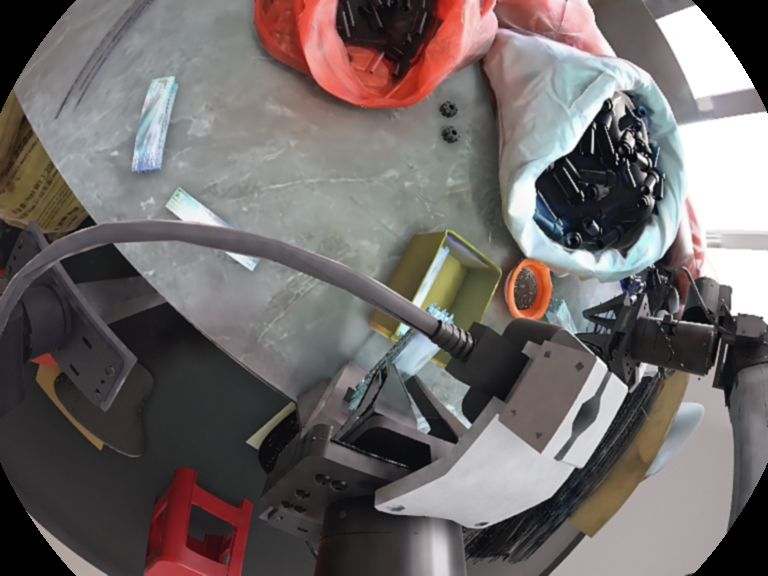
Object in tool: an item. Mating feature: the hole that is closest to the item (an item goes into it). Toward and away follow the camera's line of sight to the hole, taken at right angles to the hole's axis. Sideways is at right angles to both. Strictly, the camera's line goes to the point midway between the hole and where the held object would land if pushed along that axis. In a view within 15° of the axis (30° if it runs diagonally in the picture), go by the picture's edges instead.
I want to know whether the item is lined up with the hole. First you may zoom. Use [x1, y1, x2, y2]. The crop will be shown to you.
[300, 320, 460, 480]
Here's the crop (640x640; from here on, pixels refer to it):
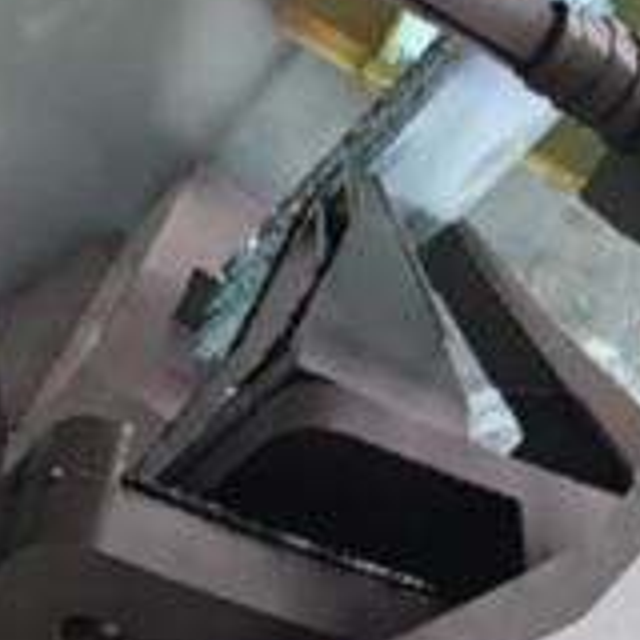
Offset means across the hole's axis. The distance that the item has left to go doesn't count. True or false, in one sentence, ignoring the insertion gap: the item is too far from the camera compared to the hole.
False, it is not too far from the camera.
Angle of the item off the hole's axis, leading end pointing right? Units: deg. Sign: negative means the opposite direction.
0.9
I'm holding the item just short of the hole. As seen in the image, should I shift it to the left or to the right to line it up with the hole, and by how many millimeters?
To the left, 2.5 mm
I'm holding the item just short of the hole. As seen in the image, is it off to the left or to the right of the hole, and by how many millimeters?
To the right, 2.5 mm
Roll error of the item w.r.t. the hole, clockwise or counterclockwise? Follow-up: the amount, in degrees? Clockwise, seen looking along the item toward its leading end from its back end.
2.5 degrees counterclockwise
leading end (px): (241, 332)
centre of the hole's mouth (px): (218, 336)
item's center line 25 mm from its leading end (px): (310, 262)
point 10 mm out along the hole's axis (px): (244, 311)
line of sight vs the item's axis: 45.7 degrees
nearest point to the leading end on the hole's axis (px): (237, 318)
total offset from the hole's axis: 3.3 mm
